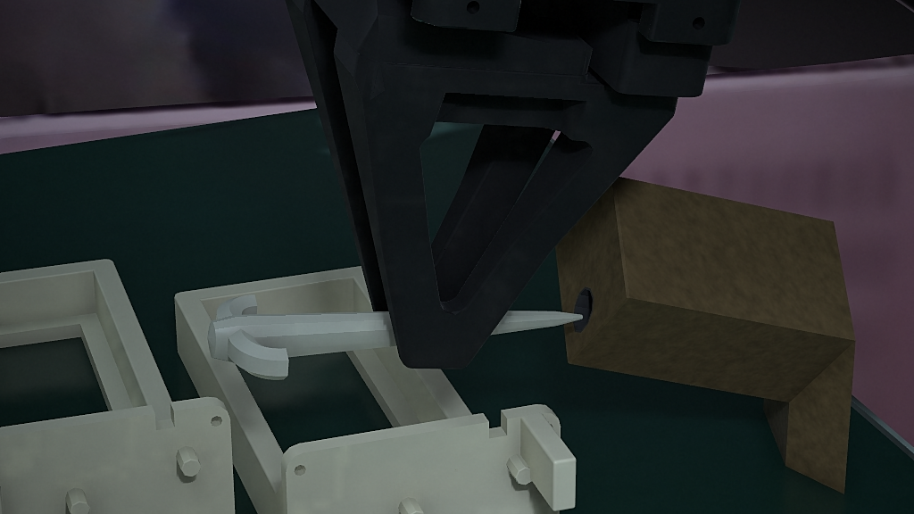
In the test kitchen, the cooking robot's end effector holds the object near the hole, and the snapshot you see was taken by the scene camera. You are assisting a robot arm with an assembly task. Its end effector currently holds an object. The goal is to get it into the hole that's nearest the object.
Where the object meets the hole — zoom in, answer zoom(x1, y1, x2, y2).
zoom(480, 240, 680, 440)
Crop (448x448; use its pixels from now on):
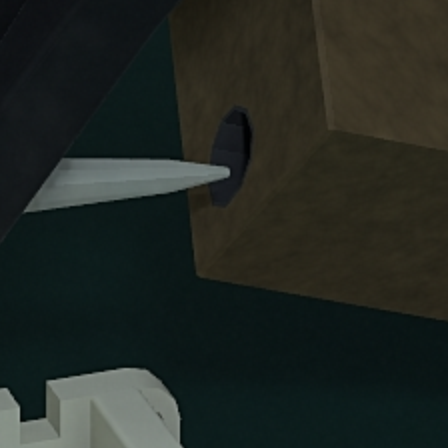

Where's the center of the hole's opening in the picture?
(229, 157)

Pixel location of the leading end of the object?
(228, 172)

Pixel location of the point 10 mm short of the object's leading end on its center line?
(131, 178)

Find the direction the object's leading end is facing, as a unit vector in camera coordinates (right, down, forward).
[0.95, -0.05, 0.30]

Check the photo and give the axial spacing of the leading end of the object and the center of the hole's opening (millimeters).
3.4

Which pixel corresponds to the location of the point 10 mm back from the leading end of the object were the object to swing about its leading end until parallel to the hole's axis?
(136, 155)

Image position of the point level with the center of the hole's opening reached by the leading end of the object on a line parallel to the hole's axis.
(258, 178)

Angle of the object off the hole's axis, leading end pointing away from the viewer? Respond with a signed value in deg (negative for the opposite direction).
-4.7

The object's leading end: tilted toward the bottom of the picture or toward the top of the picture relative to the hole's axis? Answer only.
up

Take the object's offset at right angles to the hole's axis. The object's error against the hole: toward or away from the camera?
Toward

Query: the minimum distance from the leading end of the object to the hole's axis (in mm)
7.4
